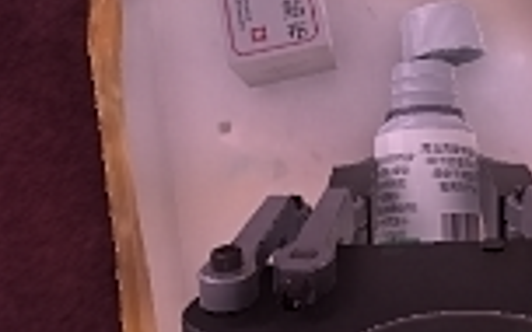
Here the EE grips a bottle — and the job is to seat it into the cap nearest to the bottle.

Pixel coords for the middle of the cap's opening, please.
(445, 59)

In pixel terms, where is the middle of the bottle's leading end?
(422, 69)

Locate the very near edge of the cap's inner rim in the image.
(444, 49)

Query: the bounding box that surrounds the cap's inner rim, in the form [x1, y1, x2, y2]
[408, 48, 481, 69]

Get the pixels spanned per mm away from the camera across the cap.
0.7

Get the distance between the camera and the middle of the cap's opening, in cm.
23.6 cm

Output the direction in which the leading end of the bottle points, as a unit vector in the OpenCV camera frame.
[-0.01, -0.94, 0.35]

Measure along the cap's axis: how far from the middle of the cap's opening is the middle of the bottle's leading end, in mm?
3.1 mm

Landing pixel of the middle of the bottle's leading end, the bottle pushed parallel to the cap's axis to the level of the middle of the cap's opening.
(421, 60)

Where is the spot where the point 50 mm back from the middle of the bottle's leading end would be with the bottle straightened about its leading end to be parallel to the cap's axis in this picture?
(446, 218)

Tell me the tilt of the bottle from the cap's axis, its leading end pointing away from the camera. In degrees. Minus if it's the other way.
4

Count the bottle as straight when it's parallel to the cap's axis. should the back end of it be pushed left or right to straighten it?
right

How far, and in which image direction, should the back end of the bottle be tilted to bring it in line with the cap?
7° to the right

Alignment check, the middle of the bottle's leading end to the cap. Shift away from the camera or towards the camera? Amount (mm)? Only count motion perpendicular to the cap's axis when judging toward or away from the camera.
Hard to tell from this view: probably between 2.0 mm towards and 19.0 mm away. I'd look again from closer, or from another side.
